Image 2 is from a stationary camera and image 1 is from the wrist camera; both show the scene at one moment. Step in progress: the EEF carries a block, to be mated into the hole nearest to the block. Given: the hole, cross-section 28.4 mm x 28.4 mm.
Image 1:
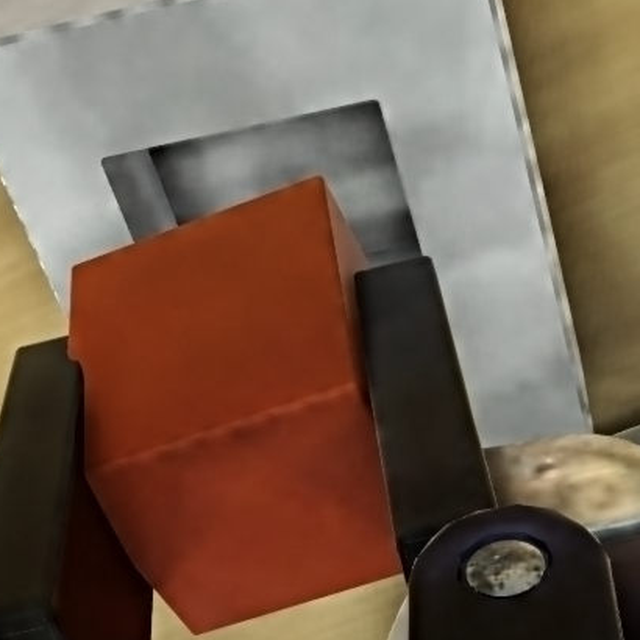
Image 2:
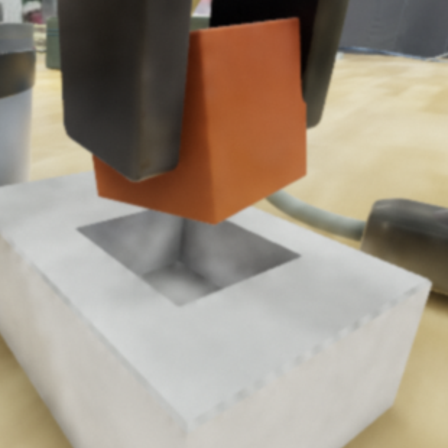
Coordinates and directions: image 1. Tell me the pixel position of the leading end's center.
[247, 306]
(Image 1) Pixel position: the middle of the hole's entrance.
[275, 244]
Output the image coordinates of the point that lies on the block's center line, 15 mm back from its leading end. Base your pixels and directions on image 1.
[258, 426]
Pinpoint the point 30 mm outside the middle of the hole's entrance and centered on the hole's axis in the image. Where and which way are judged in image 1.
[255, 453]
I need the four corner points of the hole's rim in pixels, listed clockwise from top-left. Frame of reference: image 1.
[99, 158], [378, 98], [442, 324], [187, 370]
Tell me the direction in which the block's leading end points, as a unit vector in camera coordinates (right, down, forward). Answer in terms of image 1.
[-0.06, -0.65, 0.76]
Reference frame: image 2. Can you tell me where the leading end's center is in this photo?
[198, 187]
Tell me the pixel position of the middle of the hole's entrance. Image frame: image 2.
[182, 241]
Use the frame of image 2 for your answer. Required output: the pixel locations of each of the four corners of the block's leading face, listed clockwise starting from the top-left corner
[96, 197], [188, 162], [308, 176], [215, 226]
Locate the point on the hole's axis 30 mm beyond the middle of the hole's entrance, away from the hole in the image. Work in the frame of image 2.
[199, 69]
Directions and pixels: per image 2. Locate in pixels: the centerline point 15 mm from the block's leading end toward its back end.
[191, 100]
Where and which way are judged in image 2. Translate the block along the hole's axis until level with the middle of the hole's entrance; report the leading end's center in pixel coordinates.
[193, 239]
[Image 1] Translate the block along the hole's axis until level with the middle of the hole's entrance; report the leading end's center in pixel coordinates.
[254, 244]
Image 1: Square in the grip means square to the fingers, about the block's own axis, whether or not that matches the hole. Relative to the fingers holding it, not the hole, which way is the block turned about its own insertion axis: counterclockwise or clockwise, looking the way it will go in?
Counterclockwise
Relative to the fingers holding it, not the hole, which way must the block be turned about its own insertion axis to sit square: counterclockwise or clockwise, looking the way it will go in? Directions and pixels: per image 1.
Clockwise
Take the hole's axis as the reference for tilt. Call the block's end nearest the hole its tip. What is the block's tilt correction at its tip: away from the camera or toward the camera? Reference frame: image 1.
The tip needs 6° away from the camera.
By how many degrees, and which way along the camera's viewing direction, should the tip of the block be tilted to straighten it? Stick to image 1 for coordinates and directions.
6° away from the camera
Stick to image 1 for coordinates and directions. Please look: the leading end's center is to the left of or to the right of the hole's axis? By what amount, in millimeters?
2.1 mm left
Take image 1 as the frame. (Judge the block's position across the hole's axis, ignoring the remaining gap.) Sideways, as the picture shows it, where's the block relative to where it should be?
Too far left
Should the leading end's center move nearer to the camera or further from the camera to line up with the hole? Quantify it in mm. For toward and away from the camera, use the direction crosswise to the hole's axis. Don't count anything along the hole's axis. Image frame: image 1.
0.3 mm nearer
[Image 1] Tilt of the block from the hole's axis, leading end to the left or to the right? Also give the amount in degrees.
8° left
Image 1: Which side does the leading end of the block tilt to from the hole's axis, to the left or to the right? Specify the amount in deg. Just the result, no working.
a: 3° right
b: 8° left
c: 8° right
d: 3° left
b
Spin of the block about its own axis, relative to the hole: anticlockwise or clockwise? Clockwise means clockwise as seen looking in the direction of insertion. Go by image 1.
anticlockwise
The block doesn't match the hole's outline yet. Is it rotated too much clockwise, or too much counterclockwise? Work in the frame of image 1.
It's rotated too much counterclockwise.
